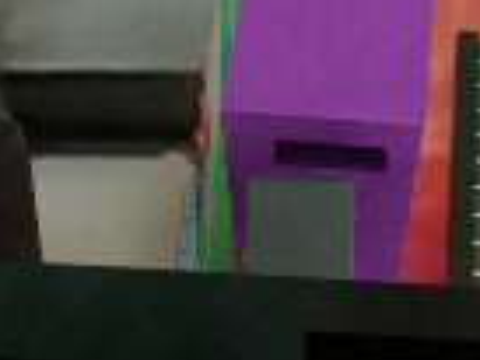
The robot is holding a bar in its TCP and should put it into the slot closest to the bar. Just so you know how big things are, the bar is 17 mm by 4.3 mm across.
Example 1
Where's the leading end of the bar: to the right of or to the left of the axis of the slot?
left
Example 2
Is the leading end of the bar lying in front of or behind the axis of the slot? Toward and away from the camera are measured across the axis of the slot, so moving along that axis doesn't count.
in front
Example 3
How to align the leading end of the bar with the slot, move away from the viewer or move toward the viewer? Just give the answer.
away
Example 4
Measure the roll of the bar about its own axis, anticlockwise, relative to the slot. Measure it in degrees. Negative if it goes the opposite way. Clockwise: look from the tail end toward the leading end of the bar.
2
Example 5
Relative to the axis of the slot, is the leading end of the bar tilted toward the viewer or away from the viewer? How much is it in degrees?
toward, 14 degrees
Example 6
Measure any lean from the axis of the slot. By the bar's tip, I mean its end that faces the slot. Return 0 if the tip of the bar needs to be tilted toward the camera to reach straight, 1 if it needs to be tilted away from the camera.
1
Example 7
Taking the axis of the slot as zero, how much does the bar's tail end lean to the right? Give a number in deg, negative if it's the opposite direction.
5
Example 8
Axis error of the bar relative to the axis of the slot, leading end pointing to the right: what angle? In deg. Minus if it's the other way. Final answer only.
-5
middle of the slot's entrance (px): (329, 156)
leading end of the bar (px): (301, 175)
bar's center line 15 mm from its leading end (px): (298, 265)
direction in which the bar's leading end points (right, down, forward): [0.04, -0.97, 0.26]
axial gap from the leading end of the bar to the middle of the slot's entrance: 7.4 mm
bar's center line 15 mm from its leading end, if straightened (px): (290, 255)
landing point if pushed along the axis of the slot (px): (306, 138)
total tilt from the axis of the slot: 15 degrees
